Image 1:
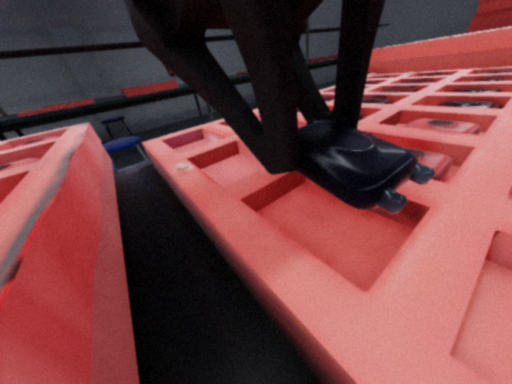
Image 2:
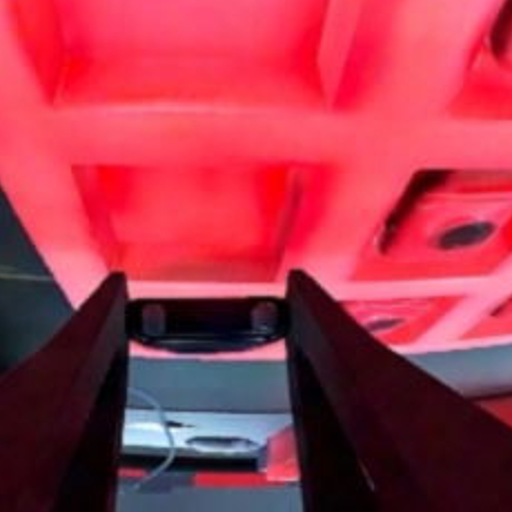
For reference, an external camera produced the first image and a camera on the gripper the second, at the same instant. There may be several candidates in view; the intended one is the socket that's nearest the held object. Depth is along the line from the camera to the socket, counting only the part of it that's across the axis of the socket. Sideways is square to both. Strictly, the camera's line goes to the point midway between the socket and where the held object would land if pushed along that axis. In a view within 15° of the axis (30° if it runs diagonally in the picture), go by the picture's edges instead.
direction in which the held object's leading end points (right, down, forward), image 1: [-0.03, 0.73, 0.68]
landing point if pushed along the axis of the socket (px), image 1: [333, 201]
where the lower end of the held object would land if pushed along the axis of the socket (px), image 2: [207, 239]
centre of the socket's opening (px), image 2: [191, 235]
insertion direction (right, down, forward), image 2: [0.04, -0.81, 0.58]
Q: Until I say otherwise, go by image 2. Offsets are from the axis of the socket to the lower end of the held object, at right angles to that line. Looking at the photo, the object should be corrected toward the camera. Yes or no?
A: Yes
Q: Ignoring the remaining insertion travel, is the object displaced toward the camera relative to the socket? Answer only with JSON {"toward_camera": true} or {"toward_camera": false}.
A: {"toward_camera": false}
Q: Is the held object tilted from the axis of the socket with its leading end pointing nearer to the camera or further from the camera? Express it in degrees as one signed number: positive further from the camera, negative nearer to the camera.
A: -13
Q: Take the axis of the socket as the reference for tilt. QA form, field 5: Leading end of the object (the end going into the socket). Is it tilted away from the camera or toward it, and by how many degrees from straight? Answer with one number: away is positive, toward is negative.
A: -13°
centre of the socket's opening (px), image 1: [323, 203]
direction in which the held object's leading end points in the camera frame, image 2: [0.00, -0.92, 0.38]
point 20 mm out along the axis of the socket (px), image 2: [188, 313]
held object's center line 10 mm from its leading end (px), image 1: [347, 140]
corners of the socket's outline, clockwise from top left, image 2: [66, 162], [313, 166], [275, 283], [110, 279]
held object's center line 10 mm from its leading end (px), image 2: [206, 350]
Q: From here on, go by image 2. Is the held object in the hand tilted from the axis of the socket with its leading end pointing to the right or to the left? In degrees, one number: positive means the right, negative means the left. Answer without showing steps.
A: -2
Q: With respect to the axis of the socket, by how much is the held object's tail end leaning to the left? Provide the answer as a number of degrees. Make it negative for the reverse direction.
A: -2
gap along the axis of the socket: 17.7 mm
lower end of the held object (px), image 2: [206, 307]
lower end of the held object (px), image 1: [337, 164]
